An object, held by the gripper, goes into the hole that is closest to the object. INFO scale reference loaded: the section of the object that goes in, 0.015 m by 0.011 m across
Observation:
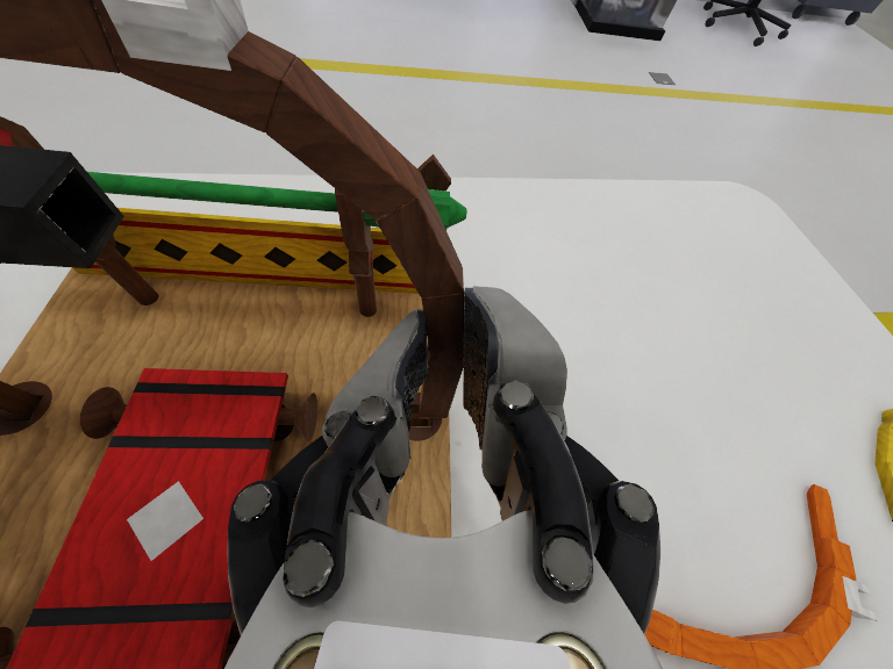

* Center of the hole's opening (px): (417, 415)
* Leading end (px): (432, 410)
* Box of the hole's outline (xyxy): [402, 405, 431, 426]
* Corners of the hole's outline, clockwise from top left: (404, 405), (431, 406), (431, 426), (402, 426)
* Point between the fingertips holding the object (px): (445, 314)
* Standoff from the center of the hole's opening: 6.8 mm
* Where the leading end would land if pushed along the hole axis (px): (431, 414)
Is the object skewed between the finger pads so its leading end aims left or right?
Left
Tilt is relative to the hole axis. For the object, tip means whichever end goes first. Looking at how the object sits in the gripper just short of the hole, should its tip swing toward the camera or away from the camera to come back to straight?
Its tip should swing 4° away from the camera.
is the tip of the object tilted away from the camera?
no
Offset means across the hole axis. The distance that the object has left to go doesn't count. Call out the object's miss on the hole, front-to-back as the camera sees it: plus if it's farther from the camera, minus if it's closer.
+2.5 mm
